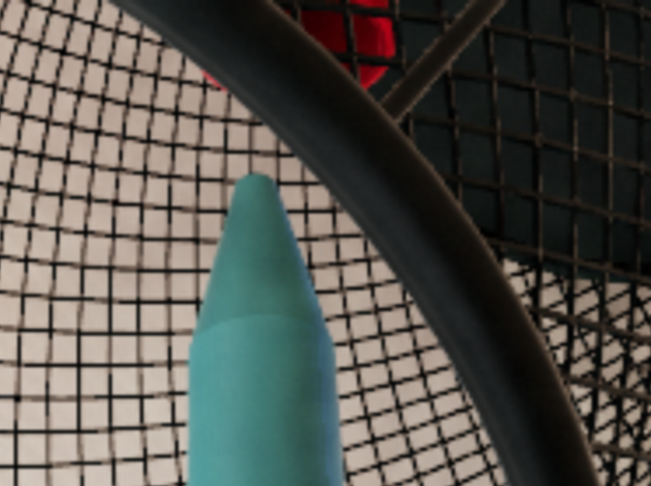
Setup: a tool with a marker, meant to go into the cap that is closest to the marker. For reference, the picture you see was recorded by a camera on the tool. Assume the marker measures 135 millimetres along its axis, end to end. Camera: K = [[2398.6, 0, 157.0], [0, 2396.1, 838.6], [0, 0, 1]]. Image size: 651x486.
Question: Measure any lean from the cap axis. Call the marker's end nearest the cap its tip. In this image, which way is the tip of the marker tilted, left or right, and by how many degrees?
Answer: Left, 4 degrees
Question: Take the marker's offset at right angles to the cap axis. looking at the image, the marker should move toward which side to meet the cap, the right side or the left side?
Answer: the right side
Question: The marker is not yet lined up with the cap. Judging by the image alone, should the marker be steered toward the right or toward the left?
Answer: Toward the right
